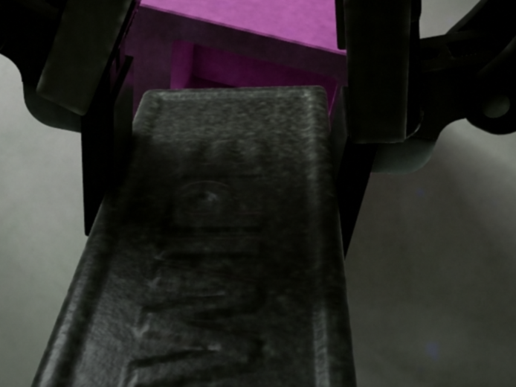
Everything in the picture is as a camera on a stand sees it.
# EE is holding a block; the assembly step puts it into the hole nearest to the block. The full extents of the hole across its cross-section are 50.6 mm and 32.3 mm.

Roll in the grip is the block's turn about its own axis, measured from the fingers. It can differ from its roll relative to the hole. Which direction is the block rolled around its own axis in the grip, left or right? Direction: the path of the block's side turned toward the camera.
Left
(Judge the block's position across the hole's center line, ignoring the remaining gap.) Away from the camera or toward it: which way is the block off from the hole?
toward
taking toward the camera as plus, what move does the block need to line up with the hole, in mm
-3.9 mm
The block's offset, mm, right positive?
0.7 mm
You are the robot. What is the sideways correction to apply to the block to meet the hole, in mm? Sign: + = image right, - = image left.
-0.7 mm
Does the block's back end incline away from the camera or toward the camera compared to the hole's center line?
Toward
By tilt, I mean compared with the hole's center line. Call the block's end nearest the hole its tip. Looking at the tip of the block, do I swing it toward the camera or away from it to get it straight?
Toward
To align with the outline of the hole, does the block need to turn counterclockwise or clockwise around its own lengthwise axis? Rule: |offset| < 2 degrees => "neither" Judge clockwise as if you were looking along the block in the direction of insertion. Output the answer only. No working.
Clockwise
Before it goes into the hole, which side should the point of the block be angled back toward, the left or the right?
It should be angled back toward the right.
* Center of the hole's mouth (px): [248, 100]
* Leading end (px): [238, 134]
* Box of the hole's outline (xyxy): [169, 37, 339, 156]
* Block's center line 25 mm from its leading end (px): [231, 186]
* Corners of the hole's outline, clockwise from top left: [171, 37], [339, 78], [318, 156], [169, 119]
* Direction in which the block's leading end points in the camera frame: [0.03, -0.57, 0.82]
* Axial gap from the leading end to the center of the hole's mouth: 19.9 mm
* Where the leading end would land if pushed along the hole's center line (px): [254, 92]
